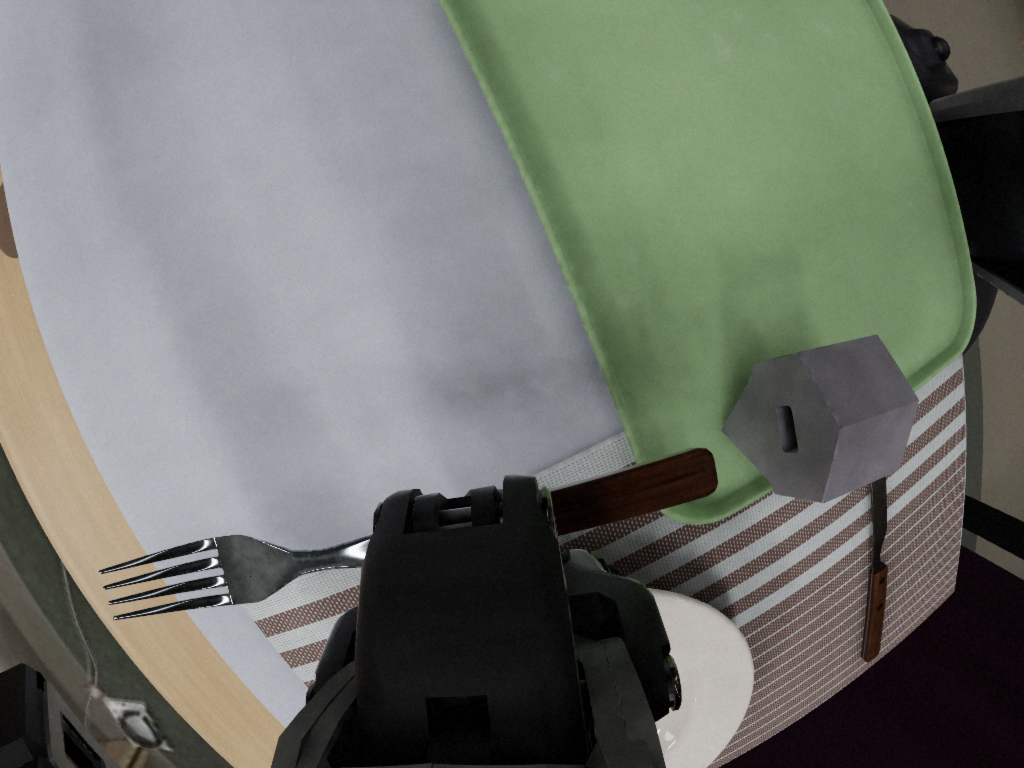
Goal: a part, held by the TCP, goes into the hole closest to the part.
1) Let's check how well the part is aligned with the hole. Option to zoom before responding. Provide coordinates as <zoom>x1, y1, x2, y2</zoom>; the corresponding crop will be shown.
<zoom>480, 270, 860, 650</zoom>
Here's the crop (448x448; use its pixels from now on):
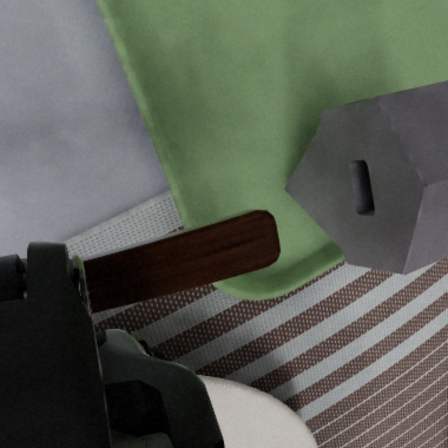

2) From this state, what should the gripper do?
Move the part 5.4 mm up in the image and 5.8 mm away from the camera. Then guide it straight in.

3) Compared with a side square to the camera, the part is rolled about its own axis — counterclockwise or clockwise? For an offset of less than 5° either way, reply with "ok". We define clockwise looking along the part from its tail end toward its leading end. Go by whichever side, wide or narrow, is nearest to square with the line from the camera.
Clockwise
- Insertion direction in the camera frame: [0.98, -0.19, 0.10]
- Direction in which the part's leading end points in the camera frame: [0.97, -0.21, 0.10]
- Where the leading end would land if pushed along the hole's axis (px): (376, 201)
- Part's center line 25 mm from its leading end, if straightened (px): (190, 255)
